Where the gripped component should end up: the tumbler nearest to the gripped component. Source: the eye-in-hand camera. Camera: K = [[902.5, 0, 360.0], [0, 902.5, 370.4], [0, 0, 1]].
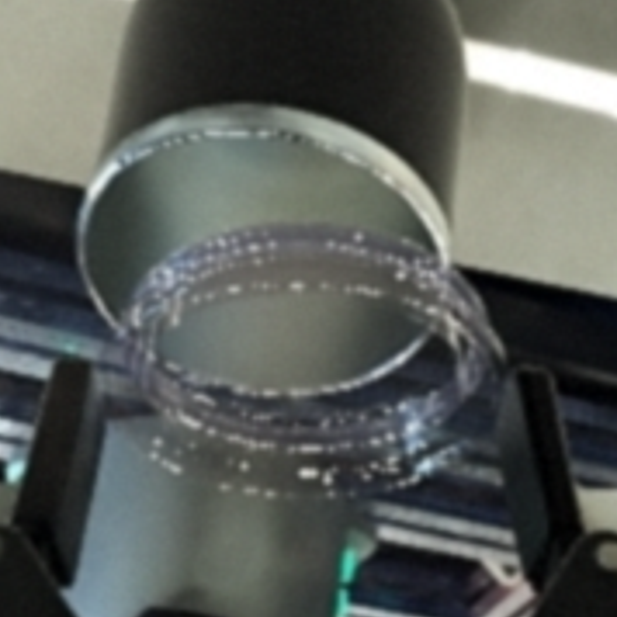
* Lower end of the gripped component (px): [307, 336]
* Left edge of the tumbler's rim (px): [83, 257]
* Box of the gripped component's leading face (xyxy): [132, 217, 479, 423]
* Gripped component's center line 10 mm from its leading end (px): [306, 378]
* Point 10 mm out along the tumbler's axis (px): [258, 318]
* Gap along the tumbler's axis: 13.6 mm
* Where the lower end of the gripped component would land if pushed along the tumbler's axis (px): [313, 288]
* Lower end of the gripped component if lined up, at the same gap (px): [256, 331]
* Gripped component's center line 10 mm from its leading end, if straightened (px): [303, 375]

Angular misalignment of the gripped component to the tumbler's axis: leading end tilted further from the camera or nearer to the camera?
Nearer

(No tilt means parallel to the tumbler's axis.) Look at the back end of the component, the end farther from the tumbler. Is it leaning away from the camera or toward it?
Away

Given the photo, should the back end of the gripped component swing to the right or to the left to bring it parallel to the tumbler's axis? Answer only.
Left

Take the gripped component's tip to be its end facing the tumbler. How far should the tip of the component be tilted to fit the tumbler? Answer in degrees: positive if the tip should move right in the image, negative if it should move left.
+4°
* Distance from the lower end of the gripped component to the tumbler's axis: 10.3 mm
